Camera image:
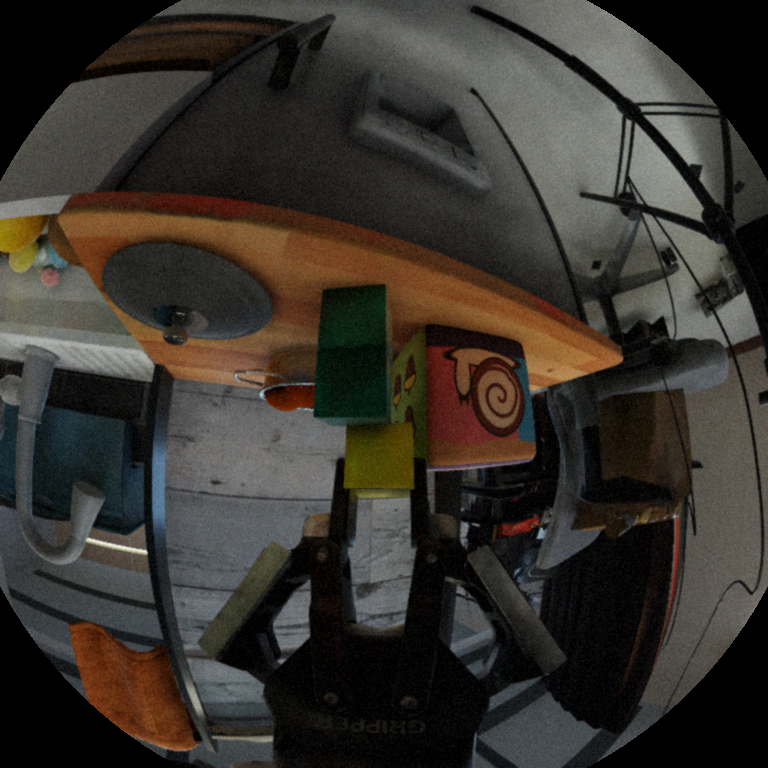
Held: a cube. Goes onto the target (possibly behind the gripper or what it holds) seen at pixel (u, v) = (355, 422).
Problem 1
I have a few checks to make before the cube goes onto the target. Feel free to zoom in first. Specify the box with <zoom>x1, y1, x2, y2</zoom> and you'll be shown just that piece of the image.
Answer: <zoom>240, 350, 470, 580</zoom>
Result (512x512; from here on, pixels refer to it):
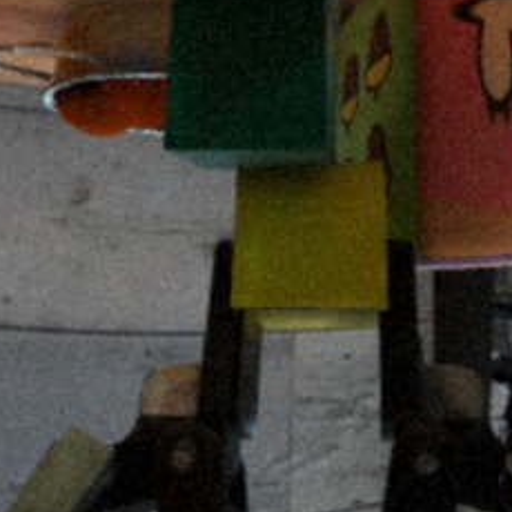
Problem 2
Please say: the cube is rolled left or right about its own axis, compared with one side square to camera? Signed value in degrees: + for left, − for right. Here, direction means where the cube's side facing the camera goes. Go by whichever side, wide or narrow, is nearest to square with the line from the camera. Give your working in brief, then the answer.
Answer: Across its leading end, its midline runs from [251, 190] to [384, 185]
Square to the camera, that would run from [250, 187] to [384, 188]
So it's rolled about 6° left
Final answer: 6
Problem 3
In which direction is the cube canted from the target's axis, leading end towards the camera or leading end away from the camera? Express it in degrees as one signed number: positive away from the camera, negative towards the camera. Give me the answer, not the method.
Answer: 13
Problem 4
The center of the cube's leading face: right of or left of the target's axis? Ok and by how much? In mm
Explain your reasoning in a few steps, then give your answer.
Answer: Leading end at [317, 188], target at [257, 161]
Gap along the axis ≈ 3.8 mm
Pushed straight on, it lands at [317, 170]
Its miss has a component of 59.9 px right
Scale that way ≈ 4.86 px/mm
Offset = 59.9 / 4.86 = 12.3 mm
Final answer: 12.3 mm right
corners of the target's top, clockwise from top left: [161, 150], [327, 149], [337, 170], [202, 170]
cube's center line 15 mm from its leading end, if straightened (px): [317, 257]
